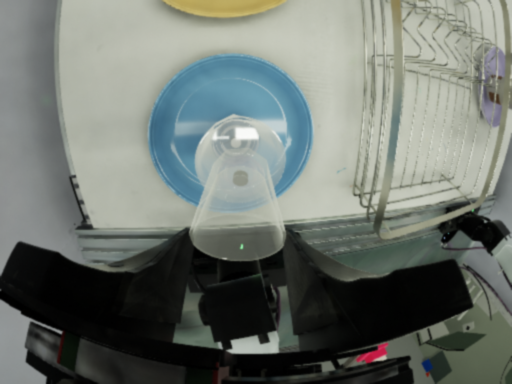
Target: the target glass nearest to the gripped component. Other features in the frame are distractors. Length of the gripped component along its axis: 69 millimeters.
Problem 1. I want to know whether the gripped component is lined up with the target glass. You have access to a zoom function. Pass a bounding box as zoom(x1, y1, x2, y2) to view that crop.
zoom(140, 90, 340, 290)
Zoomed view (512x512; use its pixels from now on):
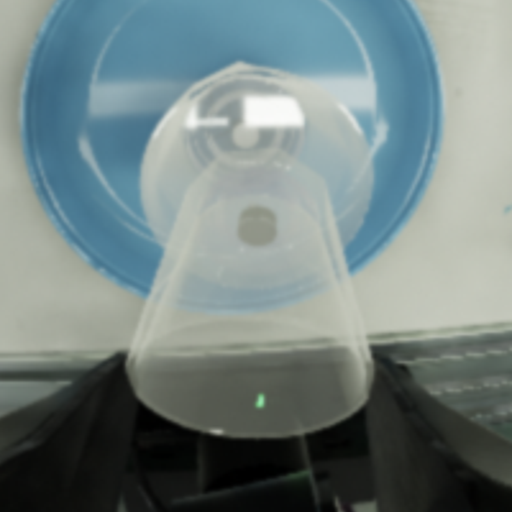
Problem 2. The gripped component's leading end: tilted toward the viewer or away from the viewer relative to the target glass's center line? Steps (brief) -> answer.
If it were straight, the gripped component would be seen about 23° from end-on
It's seen about 42° from end-on
Its tail end leans 42 - 23 = 19° away from the viewer, so its leading end points toward the viewer
=> Toward
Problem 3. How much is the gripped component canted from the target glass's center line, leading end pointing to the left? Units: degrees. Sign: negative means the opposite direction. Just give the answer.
-11
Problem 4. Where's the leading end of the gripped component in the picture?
[258, 201]
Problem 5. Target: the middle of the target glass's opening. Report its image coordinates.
[258, 187]
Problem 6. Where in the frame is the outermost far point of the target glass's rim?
[280, 281]
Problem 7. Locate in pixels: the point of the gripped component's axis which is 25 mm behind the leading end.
[255, 258]
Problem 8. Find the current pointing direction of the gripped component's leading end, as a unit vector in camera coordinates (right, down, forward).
[-0.01, -0.75, 0.67]
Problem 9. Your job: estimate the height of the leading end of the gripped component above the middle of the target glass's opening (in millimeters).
11.2
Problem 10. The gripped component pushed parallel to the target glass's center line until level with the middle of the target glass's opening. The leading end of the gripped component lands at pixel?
[256, 189]
